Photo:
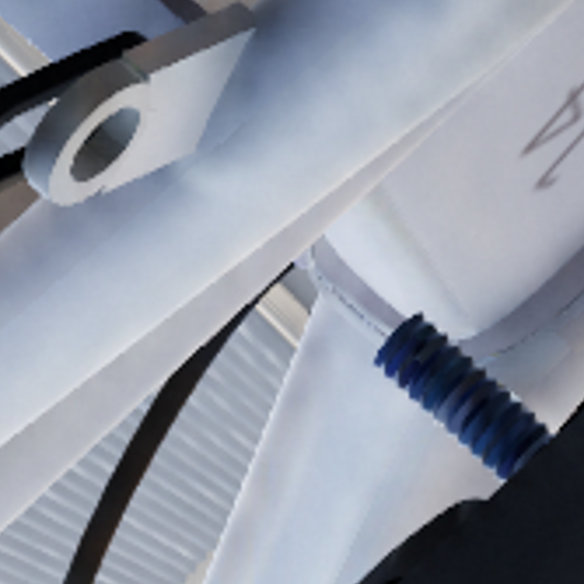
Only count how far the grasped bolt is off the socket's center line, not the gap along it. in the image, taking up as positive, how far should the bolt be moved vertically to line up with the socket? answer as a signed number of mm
-4.3 mm

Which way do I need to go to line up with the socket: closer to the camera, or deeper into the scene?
Closer to the camera.

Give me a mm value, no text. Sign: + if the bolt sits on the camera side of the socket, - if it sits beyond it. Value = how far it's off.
-6.7

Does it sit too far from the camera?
Yes.
